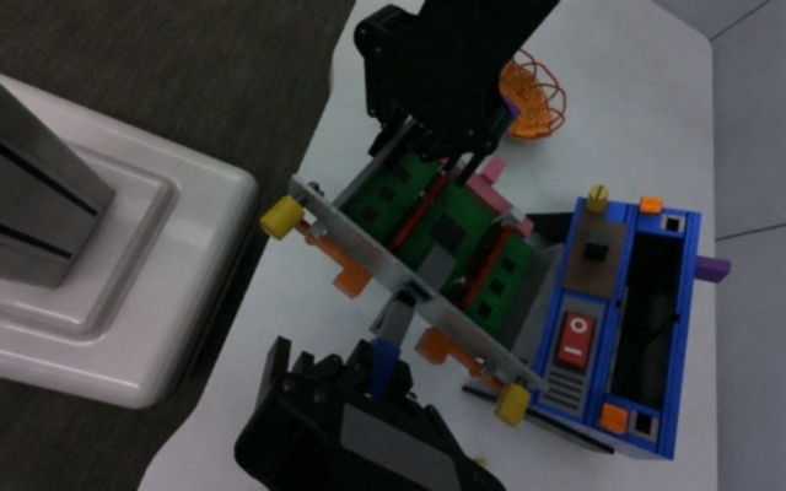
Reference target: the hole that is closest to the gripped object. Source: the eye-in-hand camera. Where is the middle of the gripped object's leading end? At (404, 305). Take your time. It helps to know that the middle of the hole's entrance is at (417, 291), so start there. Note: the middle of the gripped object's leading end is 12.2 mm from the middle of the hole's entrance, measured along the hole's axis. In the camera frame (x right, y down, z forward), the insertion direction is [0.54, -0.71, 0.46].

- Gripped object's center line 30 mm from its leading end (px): (380, 356)
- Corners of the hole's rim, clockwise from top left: (405, 286), (412, 282), (430, 297), (422, 300)
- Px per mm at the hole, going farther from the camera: 0.7
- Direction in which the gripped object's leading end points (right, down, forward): [0.41, -0.80, 0.43]
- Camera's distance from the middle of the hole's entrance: 20.6 cm
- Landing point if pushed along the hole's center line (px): (415, 288)

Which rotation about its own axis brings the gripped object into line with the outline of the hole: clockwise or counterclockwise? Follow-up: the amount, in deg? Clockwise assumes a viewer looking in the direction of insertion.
Counterclockwise, 1°

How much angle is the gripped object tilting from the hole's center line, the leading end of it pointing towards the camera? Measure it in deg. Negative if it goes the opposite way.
2

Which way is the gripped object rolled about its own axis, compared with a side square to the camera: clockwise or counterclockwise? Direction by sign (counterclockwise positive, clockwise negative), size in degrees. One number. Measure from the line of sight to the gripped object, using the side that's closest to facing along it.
-18

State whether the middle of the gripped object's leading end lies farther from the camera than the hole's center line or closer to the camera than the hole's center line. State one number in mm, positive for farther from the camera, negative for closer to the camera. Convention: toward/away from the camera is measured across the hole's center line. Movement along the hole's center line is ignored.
-1.9

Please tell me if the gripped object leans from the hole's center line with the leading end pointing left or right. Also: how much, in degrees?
Left, 9°

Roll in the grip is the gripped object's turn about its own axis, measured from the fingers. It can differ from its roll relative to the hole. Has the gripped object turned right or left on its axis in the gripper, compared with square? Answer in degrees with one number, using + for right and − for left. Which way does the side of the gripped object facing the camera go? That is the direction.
2
